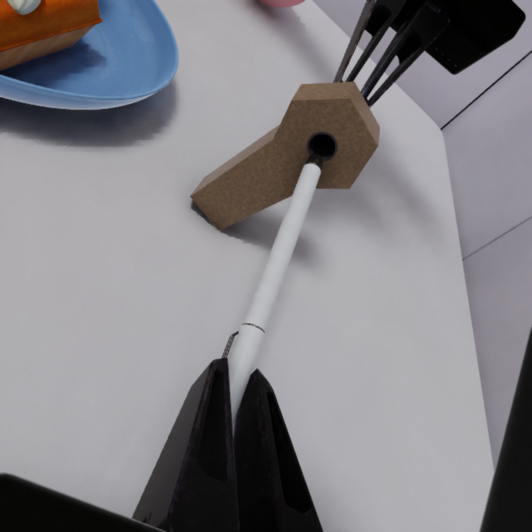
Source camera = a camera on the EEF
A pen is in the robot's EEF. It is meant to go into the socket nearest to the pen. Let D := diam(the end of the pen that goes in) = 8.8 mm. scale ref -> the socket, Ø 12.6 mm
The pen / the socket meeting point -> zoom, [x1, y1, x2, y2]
[250, 110, 360, 220]
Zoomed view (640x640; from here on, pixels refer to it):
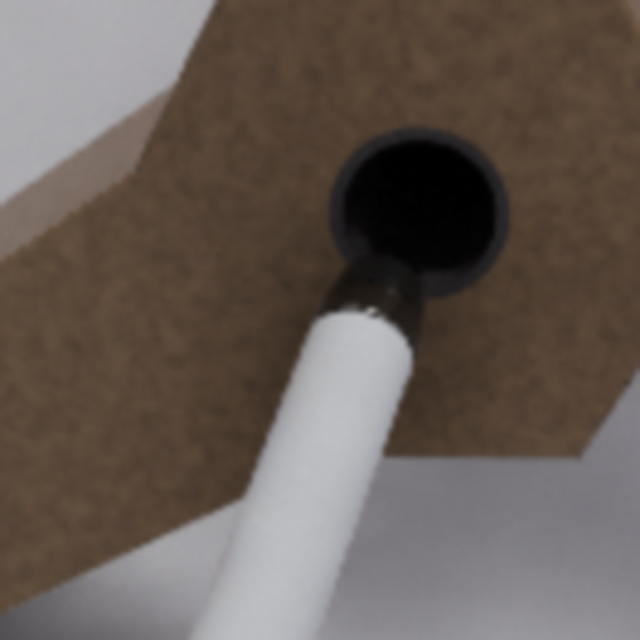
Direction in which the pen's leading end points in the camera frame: [0.31, -0.82, 0.48]

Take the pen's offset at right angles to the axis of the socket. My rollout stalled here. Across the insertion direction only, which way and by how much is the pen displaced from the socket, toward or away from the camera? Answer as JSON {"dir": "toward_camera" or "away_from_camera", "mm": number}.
{"dir": "away_from_camera", "mm": 3.1}

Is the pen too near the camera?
No
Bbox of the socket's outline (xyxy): [342, 140, 496, 287]
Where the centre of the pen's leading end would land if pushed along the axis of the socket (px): (398, 246)
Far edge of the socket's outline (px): (394, 283)
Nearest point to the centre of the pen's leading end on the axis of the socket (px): (410, 240)
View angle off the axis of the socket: 24°
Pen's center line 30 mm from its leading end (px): (285, 549)
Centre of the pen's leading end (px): (389, 271)
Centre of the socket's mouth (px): (418, 215)

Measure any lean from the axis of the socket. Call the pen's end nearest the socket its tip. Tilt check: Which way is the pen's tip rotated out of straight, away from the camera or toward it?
The tip is rotated 21° toward the camera.
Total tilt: 21°
